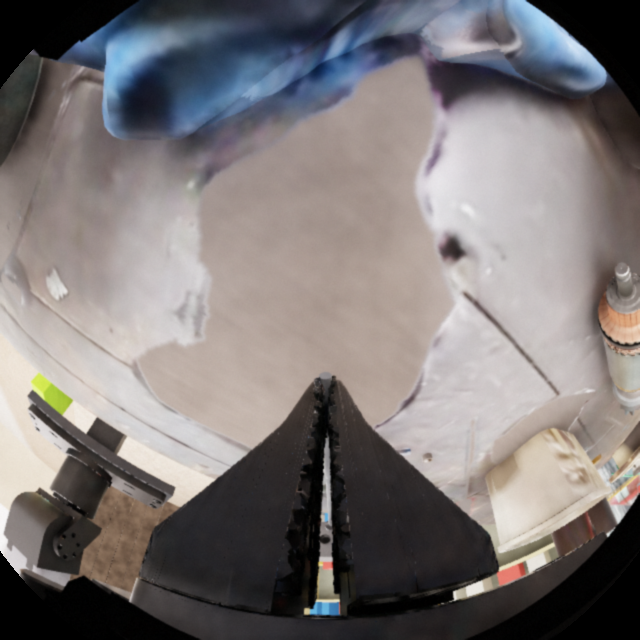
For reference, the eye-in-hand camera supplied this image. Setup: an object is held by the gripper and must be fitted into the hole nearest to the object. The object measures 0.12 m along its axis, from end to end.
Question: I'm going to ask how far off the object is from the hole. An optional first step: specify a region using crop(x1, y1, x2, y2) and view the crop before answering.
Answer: crop(290, 470, 390, 570)
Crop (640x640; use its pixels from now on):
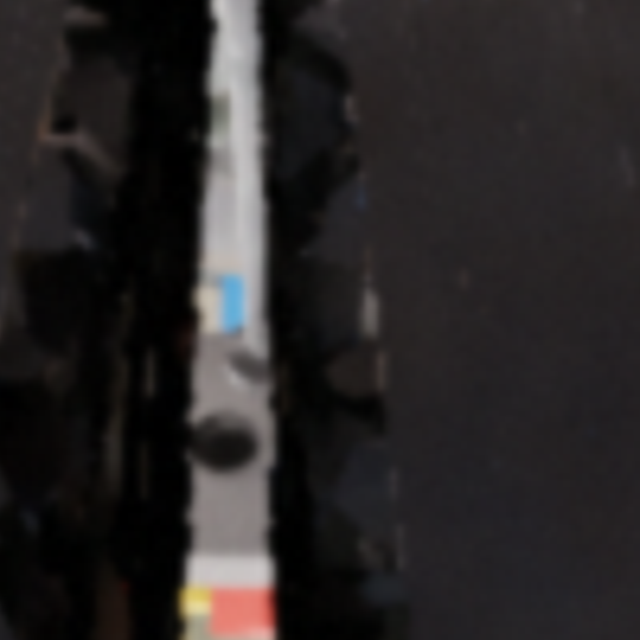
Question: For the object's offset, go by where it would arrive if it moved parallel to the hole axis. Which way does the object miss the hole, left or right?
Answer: right
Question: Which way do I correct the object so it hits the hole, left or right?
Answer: left
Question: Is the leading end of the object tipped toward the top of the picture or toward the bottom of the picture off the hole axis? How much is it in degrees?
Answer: 7° down
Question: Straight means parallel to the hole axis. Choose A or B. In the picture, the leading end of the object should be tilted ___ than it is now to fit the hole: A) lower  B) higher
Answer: B
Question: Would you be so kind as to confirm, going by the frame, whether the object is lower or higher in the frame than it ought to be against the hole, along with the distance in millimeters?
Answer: Lower, 2 mm
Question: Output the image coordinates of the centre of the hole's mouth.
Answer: (223, 442)
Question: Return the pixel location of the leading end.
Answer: (267, 365)
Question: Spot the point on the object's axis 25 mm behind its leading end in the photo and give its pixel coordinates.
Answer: (260, 263)
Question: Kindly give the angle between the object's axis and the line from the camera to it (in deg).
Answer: 23
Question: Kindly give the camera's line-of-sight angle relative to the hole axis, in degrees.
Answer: 14
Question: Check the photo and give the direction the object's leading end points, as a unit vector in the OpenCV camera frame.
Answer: [0.06, 0.91, 0.40]
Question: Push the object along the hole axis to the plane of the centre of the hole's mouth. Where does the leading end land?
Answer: (277, 455)
